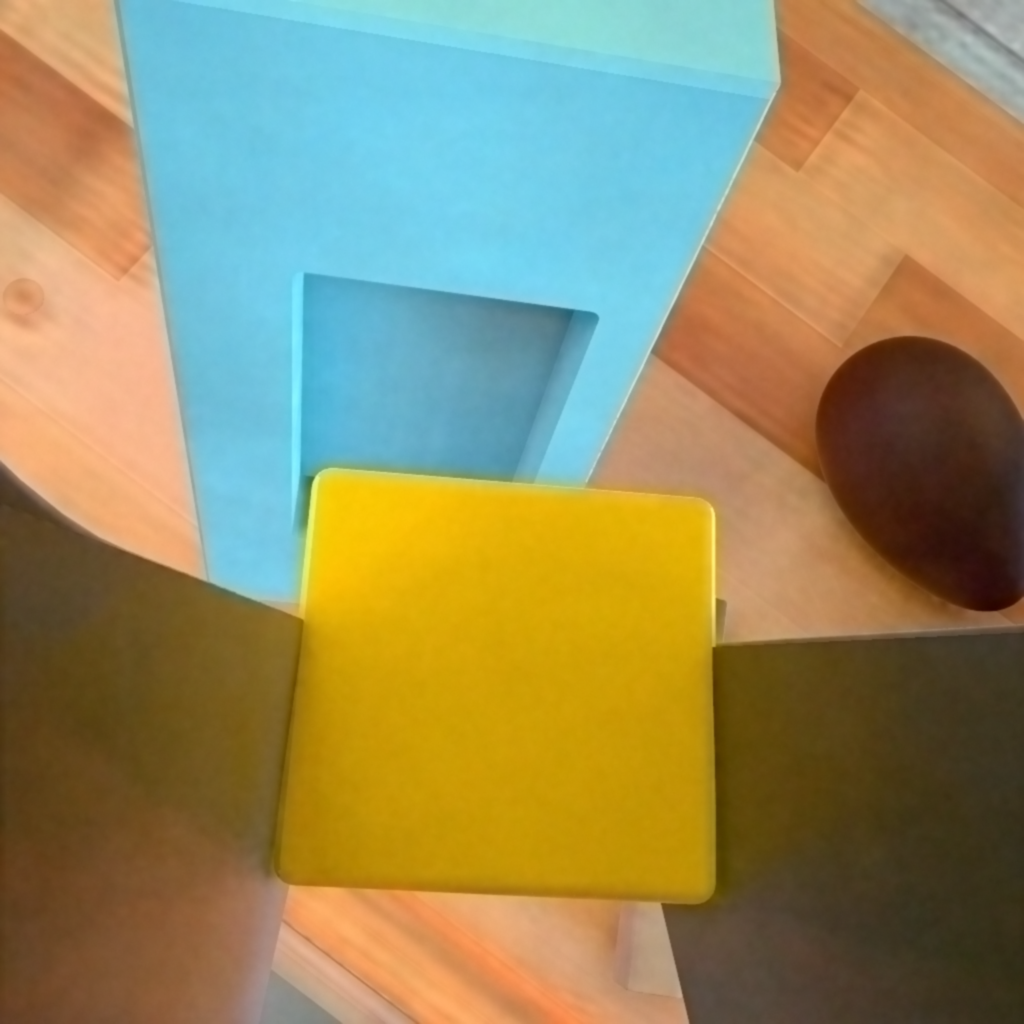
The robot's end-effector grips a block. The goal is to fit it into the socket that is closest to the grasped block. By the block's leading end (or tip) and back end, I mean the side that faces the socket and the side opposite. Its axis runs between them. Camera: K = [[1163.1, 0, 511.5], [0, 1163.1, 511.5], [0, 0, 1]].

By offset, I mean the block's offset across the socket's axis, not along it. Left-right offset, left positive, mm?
-8 mm
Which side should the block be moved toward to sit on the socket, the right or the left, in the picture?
left
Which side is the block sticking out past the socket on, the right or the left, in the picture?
right
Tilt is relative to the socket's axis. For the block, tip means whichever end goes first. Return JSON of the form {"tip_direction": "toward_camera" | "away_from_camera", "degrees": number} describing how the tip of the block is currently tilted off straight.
{"tip_direction": "toward_camera", "degrees": 10}
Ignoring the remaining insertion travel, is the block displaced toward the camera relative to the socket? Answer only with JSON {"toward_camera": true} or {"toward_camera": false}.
{"toward_camera": true}
